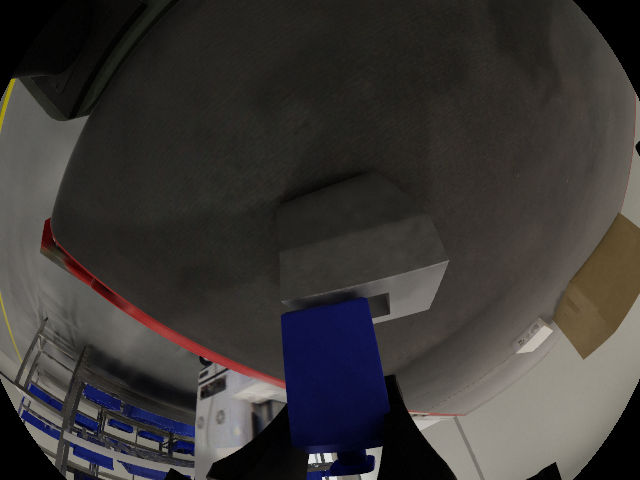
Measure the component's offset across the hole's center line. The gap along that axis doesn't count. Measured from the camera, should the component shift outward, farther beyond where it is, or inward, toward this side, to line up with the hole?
Outward
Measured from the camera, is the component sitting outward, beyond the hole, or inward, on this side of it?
Inward
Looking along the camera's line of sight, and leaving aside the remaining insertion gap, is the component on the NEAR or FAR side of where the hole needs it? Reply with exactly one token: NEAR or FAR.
NEAR
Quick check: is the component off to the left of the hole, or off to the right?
It's off to the left.
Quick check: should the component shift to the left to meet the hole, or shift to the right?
It should shift to the right.
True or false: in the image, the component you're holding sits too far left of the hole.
True
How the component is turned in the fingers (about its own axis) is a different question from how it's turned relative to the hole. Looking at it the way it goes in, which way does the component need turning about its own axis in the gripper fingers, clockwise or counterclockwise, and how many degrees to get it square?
10° counterclockwise
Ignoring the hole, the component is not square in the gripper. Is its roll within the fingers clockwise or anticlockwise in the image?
Clockwise
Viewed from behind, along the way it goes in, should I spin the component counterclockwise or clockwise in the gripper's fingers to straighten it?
counterclockwise
